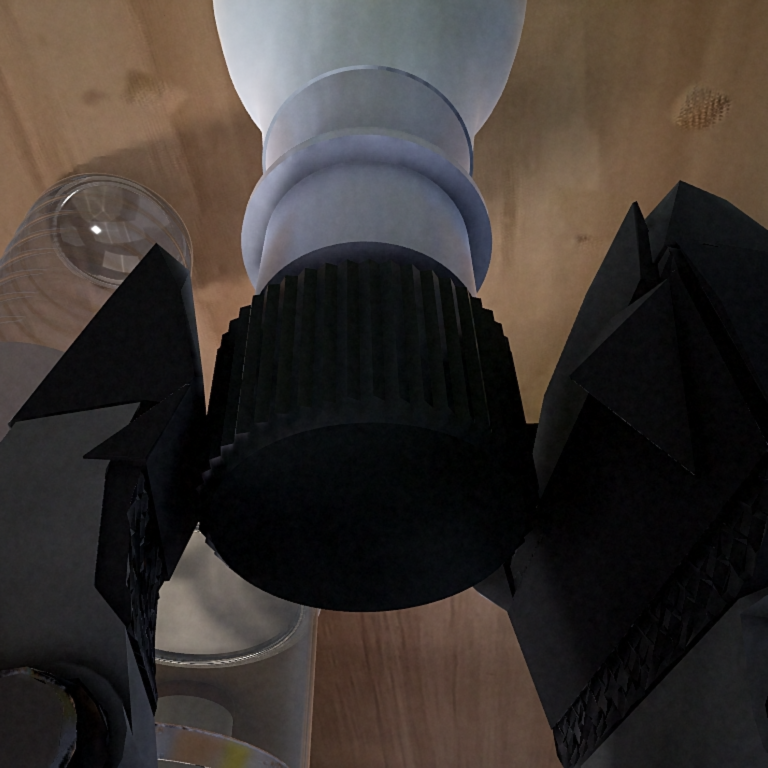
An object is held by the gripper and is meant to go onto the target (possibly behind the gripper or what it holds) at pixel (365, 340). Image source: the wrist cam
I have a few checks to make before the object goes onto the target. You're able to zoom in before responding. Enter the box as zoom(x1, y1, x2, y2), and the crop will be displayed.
zoom(110, 170, 550, 610)
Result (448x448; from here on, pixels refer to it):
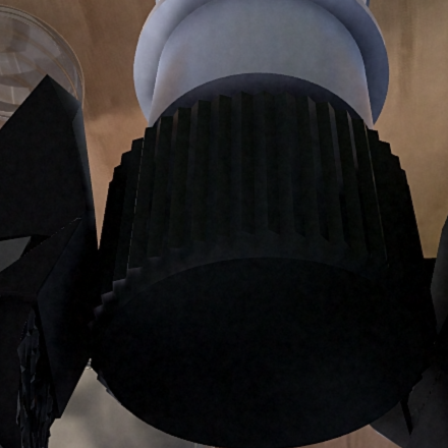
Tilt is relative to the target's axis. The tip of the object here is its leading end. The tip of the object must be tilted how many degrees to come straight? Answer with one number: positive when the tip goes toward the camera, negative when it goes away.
-3°
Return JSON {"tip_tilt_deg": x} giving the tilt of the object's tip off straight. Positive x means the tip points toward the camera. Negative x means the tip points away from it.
{"tip_tilt_deg": 3}
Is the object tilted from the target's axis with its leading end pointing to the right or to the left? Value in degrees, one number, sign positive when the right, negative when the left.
-1
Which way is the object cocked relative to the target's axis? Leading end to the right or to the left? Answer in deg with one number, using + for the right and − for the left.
-1
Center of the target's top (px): (260, 173)
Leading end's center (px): (259, 212)
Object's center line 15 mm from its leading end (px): (261, 326)
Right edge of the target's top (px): (378, 175)
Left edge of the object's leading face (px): (108, 213)
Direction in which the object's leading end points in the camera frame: [-0.03, -0.70, 0.71]
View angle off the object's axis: 44°
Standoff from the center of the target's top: 7 mm
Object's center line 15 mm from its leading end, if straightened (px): (258, 320)
